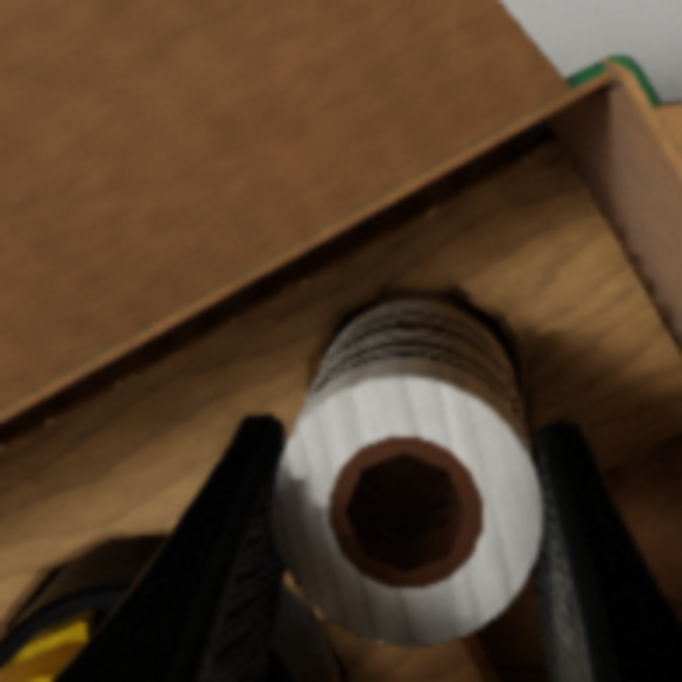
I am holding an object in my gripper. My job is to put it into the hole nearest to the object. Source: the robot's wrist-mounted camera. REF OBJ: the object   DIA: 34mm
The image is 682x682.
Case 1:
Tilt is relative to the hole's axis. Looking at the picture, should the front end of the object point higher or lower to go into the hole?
lower
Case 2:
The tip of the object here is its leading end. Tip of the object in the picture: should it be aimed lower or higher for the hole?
lower
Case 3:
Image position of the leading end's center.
(416, 398)
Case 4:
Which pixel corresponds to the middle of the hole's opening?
(419, 394)
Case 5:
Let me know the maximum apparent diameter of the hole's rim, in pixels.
229 px
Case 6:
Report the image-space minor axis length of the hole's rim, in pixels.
218 px
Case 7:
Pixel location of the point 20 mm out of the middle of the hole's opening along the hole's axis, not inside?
(415, 428)
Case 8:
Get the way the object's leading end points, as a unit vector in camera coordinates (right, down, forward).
[0.09, -0.02, 1.00]
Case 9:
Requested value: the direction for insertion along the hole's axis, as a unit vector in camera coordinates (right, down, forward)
[0.09, 0.02, 1.00]
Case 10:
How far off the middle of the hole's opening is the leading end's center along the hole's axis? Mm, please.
Hard to tell from nearly end-on: probably 0 to 14 mm. A side view would help.
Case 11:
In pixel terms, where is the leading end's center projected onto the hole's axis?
(418, 400)
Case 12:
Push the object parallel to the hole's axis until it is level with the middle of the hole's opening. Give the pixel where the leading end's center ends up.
(417, 392)
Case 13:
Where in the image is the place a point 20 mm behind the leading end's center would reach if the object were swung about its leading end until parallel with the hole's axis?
(412, 433)
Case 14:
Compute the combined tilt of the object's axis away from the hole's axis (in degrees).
3 deg
